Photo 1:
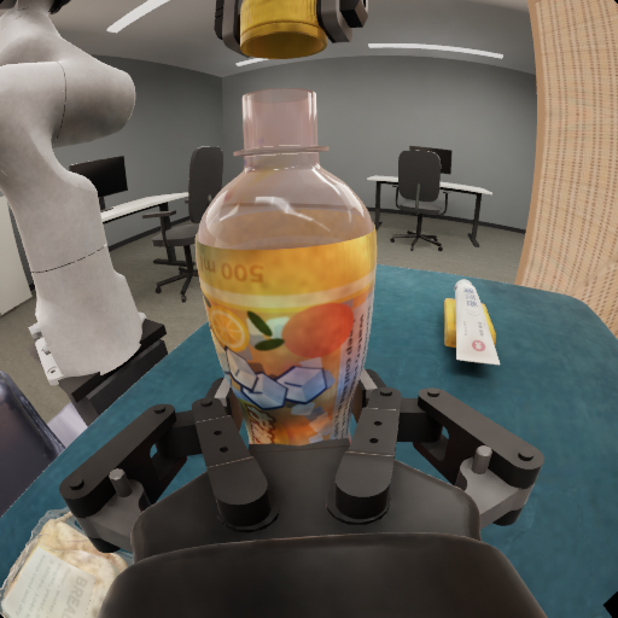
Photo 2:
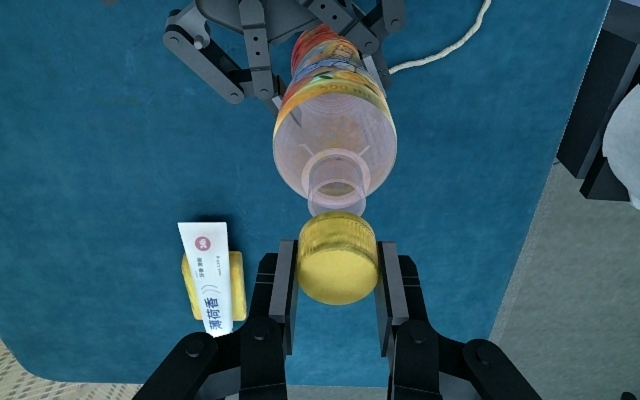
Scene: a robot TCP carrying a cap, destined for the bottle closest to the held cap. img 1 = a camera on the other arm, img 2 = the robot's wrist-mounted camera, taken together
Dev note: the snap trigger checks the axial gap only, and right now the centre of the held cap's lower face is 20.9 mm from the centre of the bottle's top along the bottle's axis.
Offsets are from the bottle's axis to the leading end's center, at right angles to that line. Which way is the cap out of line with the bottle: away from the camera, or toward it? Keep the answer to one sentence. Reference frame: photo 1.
It is out of line away from the camera.

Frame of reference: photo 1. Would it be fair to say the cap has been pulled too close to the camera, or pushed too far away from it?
pushed

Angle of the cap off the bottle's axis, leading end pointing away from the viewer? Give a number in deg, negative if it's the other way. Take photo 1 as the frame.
0.4

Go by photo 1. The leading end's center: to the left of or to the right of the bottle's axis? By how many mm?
2 mm right
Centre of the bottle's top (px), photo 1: (279, 95)
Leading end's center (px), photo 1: (283, 46)
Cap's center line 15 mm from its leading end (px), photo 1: (282, 13)
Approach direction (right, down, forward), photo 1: [0.02, 0.88, 0.48]
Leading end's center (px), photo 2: (336, 242)
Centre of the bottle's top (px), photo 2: (336, 203)
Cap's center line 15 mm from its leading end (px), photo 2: (337, 268)
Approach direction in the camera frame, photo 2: [0.02, -0.56, 0.83]
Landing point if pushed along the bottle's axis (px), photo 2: (336, 211)
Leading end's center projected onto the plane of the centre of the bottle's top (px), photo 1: (284, 97)
